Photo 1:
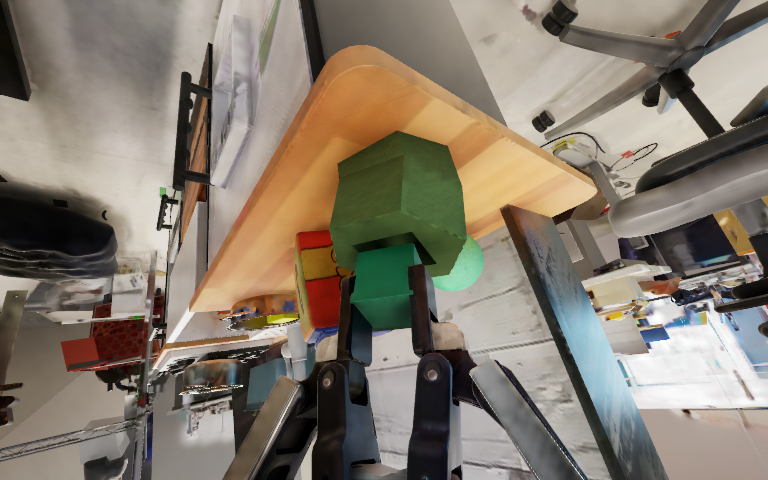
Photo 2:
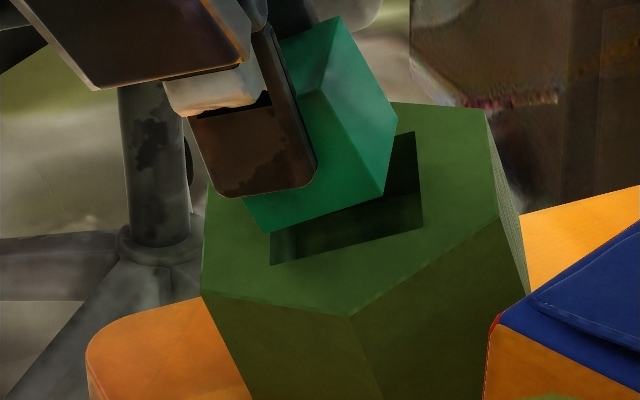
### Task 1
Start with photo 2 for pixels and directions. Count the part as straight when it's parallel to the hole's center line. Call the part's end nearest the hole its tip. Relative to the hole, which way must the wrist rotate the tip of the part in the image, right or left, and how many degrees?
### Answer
Left, 8 degrees
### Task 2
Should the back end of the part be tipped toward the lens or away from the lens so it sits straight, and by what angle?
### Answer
Toward the lens, 7°
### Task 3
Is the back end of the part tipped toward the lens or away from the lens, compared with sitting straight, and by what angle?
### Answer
Away from the lens, 7°
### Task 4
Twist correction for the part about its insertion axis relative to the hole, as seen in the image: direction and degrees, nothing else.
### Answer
counterclockwise 8°
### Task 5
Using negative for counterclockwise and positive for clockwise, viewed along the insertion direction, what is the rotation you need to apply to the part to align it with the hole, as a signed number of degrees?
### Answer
-8°
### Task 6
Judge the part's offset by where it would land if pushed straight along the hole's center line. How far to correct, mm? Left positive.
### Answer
-0.7 mm
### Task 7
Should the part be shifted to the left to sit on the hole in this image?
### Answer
No
